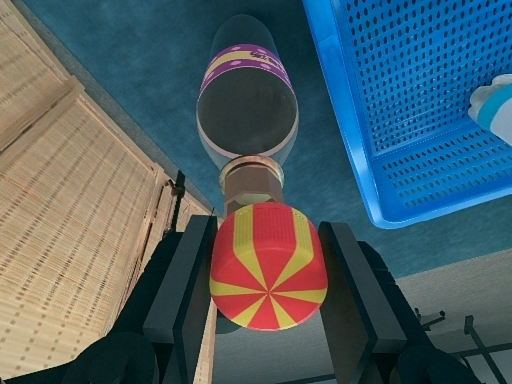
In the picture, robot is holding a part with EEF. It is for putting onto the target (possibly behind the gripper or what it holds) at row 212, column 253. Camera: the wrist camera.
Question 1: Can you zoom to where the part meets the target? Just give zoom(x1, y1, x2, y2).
zoom(150, 70, 410, 330)
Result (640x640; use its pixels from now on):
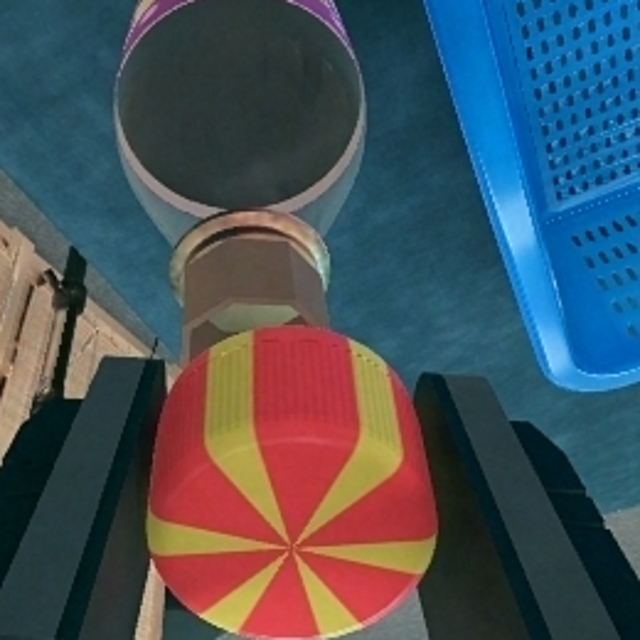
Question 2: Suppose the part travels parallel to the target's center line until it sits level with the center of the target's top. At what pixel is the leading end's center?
(273, 293)
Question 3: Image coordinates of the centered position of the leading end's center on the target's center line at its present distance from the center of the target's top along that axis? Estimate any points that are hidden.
(262, 493)
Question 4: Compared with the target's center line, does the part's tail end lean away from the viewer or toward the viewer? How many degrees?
20 deg toward
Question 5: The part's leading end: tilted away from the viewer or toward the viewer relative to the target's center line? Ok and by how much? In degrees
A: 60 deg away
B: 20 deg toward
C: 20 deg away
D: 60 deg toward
C
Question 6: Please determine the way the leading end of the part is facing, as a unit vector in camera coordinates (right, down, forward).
[0.01, -0.41, 0.91]
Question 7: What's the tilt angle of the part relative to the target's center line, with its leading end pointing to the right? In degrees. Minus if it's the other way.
2
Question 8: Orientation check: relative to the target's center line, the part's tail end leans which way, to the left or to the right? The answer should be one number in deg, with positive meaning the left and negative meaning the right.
2
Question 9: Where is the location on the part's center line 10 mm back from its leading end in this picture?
(289, 493)
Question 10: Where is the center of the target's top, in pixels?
(254, 350)
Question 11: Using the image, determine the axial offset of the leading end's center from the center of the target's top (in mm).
26.2
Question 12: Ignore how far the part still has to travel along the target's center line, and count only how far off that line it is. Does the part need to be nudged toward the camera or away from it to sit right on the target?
Away from it
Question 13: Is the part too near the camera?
Yes
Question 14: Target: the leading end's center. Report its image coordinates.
(287, 438)
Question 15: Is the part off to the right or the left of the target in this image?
The right
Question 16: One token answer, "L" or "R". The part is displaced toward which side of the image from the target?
R
